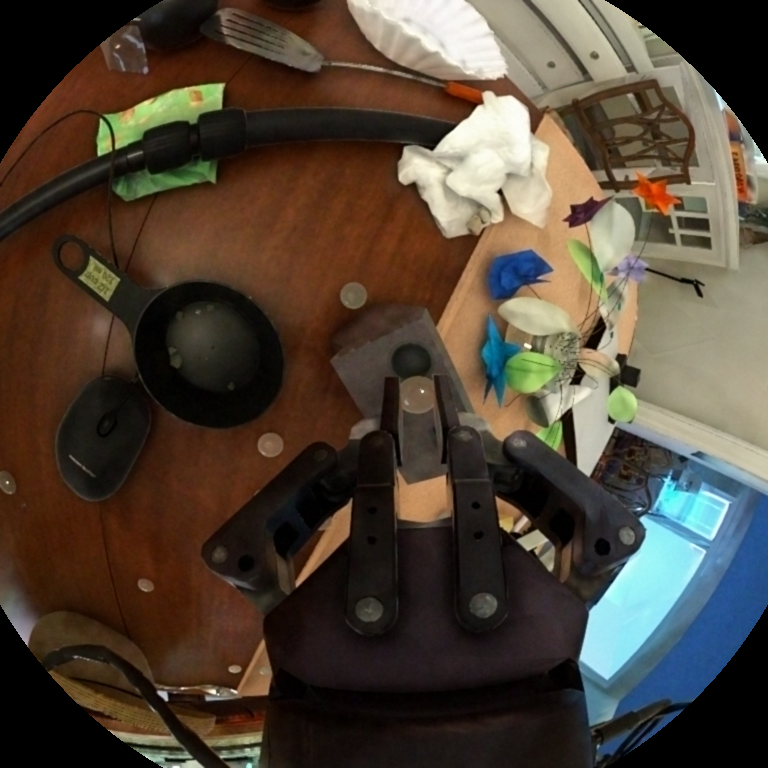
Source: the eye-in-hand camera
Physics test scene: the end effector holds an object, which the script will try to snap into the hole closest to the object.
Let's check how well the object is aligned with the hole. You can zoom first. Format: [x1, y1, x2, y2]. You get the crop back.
[360, 320, 470, 430]
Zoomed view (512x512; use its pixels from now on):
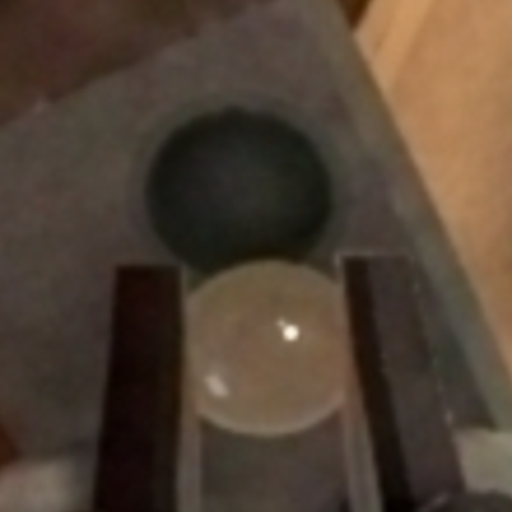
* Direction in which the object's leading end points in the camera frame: [0.06, -0.57, 0.82]
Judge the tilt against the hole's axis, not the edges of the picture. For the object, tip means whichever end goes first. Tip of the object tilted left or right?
Left
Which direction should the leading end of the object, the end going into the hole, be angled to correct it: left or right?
right
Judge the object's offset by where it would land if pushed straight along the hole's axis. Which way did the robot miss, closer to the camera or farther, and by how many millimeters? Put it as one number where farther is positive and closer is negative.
+4.4 mm
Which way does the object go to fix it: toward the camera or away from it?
Toward the camera, 4.4 mm.
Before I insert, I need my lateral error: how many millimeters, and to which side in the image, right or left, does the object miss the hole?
6.8 mm, right
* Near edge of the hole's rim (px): x=261, y=110
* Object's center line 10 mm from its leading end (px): x=269, y=387
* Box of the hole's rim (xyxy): [144, 108, 332, 281]
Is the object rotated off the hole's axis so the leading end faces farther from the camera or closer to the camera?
Closer
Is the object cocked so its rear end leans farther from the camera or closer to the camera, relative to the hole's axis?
Farther
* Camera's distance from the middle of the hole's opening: 16.3 cm
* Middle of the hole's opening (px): x=237, y=197
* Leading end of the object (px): x=266, y=326
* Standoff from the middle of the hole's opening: 20.1 mm
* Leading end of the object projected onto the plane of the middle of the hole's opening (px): x=285, y=247
